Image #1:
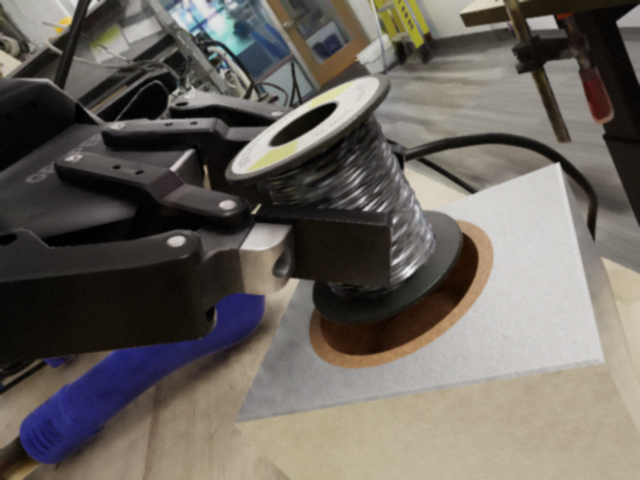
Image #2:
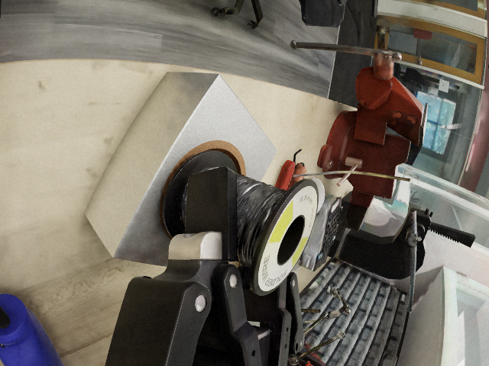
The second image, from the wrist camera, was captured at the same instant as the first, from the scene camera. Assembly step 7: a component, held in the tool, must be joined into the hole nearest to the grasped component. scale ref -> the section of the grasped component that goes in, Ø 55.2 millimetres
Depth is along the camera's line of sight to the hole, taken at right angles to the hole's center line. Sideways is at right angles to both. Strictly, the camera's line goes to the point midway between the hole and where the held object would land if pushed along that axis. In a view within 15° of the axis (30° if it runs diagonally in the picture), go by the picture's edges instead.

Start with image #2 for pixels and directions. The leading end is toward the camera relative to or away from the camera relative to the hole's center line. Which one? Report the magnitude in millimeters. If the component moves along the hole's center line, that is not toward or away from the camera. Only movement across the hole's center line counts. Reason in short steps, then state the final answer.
Image #2: leading end at (203, 199), hole at (208, 196)
Image #1: leading end at (384, 264), hole at (393, 285)
Let g be the gap along the axis, d the offset away from image #2's camera, and s the offset downward in image #2
s ≈ 2.7 mm
In image #2 it looks -1.4 mm out along the axis: 0.77 g + 0.64 d - 0.01 s = -1.4
In image #1 it looks 7.5 mm out along the axis: 0.85 g - 0.45 d + 0.27 s = 7.5
Solving: g = 4.2 mm, d = -7.2 mm
So: 7.2 mm toward
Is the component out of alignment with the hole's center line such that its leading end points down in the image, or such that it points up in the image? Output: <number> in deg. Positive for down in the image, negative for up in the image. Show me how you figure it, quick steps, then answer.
Leading end at (203, 199)
50 mm back along its center line: (282, 236)
If it were straight, that would be at (279, 242)
The difference has a component of 6.8 px up in the image
At about 2.26 px/mm, that's 6.8 / 2.26 = 3.0 mm
Its back end leans asin(3.0 / 50) = 3° that way, so its leading end points down in the image
So: 3
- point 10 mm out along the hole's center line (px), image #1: (378, 263)
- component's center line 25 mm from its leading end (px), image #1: (350, 206)
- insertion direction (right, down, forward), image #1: [0.54, 0.75, 0.39]
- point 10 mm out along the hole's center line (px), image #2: (220, 203)
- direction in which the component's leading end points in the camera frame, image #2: [-0.78, -0.30, 0.55]
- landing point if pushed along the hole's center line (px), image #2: (199, 196)
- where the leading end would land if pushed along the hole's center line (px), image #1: (390, 273)
